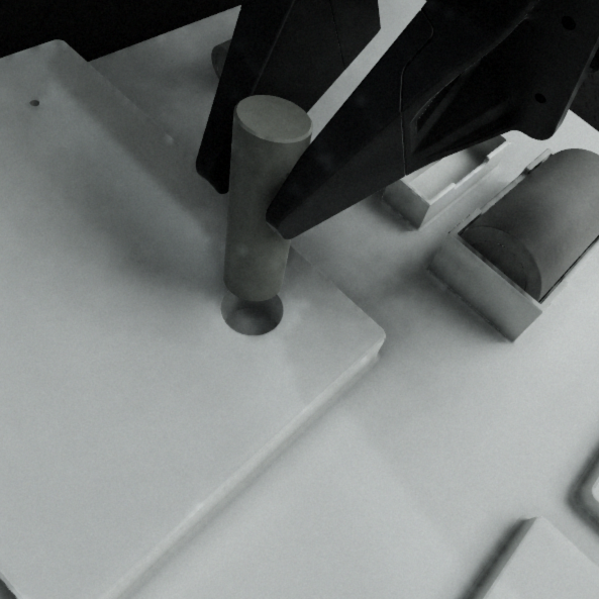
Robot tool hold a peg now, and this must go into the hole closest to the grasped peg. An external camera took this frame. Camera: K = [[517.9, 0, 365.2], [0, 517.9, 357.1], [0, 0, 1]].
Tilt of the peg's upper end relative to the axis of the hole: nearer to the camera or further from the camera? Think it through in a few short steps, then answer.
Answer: Leading end at [253, 280]
30 mm back along its center line: [264, 193]
If it were straight, that would be at [257, 206]
The difference has a component of 14.5 px further from the camera
At about 3.31 px/mm, that's 14.5 / 3.31 = 4.4 mm
Its upper end leans asin(4.4 / 30) = 8° that way, so its leading end points nearer to the camera
So: Further

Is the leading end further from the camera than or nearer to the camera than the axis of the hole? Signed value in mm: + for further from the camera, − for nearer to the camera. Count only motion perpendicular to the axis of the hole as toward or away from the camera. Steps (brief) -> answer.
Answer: Leading end at [253, 280], hole at [252, 308]
Gap along the axis ≈ 2.9 mm
Pushed straight in, it lands at [252, 286]
Its miss has a component of 22.5 px further from the camera
Scale that way ≈ 3.01 px/mm
Offset = 22.5 / 3.01 = 7.5 mm
So: 7.5

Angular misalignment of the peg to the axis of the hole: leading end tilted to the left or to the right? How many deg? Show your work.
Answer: Leading end at [253, 280]
30 mm back along its center line: [264, 193]
If it were straight, that would be at [257, 206]
The difference has a component of 6.7 px to the right
At about 4.43 px/mm, that's 6.7 / 4.43 = 1.5 mm
Its upper end leans asin(1.5 / 30) = 3° that way, so its leading end points to the left
So: 3° left

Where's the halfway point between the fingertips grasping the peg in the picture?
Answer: [247, 211]

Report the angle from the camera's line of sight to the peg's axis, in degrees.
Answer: 43

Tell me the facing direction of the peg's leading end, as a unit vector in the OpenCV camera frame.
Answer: [-0.26, 0.56, 0.79]

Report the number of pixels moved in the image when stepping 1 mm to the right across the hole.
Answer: 3.7

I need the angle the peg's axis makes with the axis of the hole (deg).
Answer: 9
